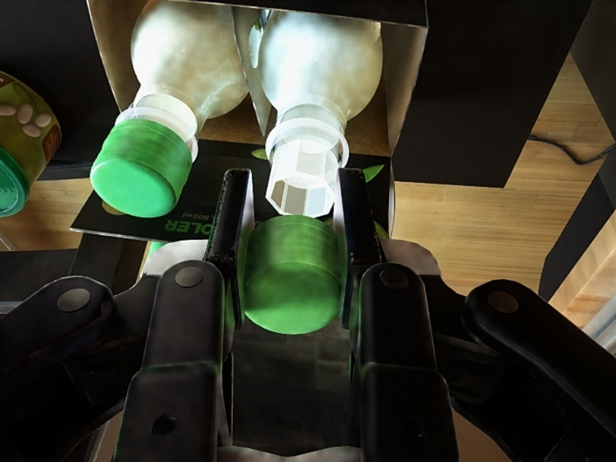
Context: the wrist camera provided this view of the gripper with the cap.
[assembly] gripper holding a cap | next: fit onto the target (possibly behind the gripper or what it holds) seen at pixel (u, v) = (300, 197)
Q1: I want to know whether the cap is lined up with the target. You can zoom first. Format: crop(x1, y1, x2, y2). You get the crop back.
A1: crop(190, 130, 410, 350)
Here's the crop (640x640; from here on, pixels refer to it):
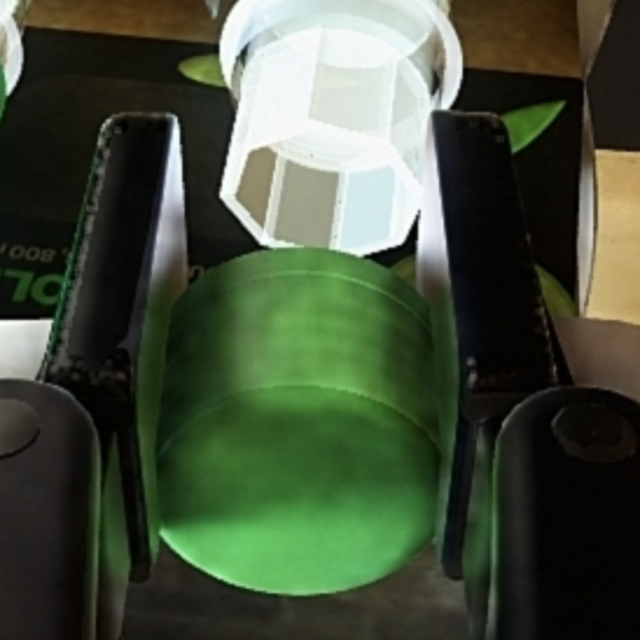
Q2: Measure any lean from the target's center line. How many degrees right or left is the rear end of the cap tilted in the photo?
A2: 5° right.
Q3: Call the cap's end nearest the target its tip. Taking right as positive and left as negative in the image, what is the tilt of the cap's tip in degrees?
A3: -5°
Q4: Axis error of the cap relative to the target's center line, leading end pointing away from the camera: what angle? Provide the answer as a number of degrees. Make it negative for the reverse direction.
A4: +13
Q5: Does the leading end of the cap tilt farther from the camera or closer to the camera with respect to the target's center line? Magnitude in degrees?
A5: 13 degrees farther
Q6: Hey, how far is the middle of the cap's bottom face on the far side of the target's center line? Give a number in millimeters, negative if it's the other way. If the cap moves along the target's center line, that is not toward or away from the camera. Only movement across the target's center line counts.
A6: +0.3
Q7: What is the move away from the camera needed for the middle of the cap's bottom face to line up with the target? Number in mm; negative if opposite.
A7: -0.3
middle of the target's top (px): [321, 195]
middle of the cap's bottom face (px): [301, 359]
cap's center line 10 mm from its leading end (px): [300, 438]
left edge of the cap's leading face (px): [158, 346]
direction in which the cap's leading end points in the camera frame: [-0.01, -0.63, 0.77]
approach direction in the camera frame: [0.10, -0.78, 0.62]
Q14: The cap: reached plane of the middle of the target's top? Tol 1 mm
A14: no
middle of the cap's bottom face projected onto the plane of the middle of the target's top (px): [324, 198]
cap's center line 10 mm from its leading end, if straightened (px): [288, 453]
